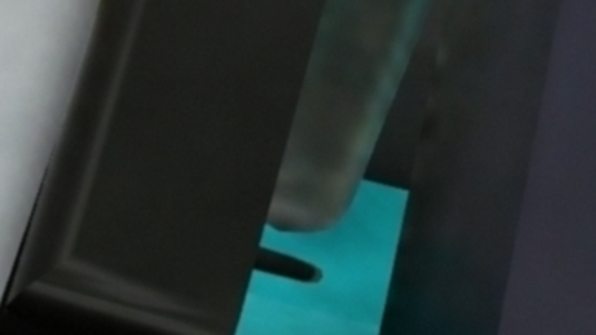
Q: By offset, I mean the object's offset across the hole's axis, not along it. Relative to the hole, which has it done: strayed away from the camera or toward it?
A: toward
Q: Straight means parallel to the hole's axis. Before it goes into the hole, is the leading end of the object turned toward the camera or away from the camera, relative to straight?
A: away
